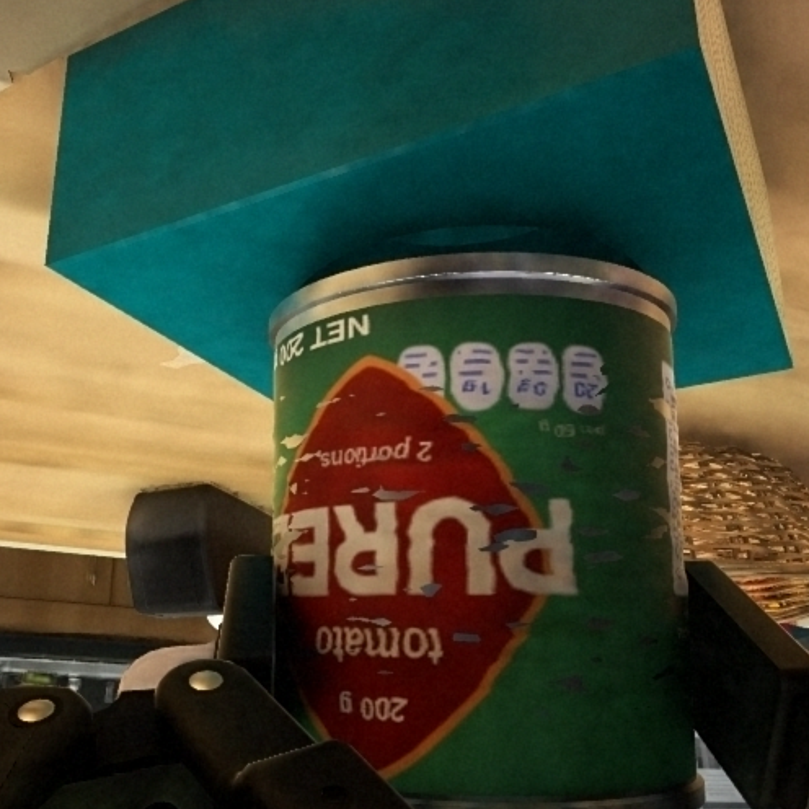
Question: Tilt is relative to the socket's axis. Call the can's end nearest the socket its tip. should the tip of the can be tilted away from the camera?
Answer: yes

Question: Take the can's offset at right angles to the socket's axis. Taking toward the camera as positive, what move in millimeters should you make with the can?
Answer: -18.6 mm

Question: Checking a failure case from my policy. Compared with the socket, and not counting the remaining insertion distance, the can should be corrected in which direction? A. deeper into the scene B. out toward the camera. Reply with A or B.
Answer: A
